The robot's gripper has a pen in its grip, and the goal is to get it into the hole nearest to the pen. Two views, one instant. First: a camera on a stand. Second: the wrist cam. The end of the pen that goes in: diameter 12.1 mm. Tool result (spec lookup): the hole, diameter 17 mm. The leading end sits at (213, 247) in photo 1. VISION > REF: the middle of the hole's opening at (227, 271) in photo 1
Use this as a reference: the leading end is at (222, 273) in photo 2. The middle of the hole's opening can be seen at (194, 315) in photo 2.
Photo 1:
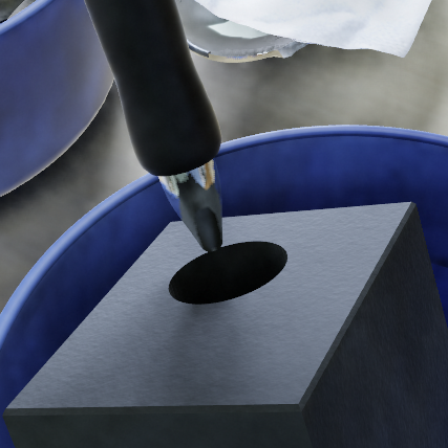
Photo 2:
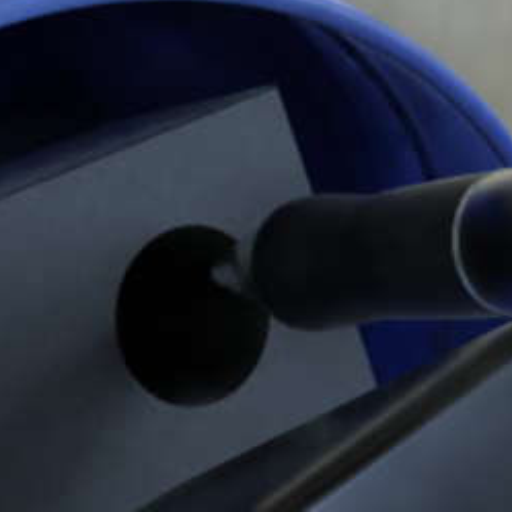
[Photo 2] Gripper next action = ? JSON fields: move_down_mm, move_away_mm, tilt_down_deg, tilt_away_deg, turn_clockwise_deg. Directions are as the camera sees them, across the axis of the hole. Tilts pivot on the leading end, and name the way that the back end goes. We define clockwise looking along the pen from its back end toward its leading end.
{"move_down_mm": 3.7, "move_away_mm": -2.0, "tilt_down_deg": 0, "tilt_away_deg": 1, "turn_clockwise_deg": 0}

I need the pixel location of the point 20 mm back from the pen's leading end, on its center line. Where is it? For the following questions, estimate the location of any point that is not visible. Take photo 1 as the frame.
(170, 119)

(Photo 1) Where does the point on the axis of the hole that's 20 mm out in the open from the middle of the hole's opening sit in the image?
(186, 141)

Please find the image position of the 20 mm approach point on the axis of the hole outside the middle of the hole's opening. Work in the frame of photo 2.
(307, 306)

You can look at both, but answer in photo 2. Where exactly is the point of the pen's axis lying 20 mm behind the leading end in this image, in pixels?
(333, 261)

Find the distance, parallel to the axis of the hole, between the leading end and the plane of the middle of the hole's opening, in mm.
2.3 mm

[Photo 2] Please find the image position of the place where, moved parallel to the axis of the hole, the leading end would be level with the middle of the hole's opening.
(210, 274)

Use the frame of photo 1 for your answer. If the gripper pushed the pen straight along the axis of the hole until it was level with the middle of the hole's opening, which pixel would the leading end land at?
(217, 261)

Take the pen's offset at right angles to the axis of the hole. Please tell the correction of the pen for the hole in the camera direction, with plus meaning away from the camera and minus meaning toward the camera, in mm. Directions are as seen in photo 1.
-4.1 mm

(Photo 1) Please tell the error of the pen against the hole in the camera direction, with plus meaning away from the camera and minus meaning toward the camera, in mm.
+4.1 mm
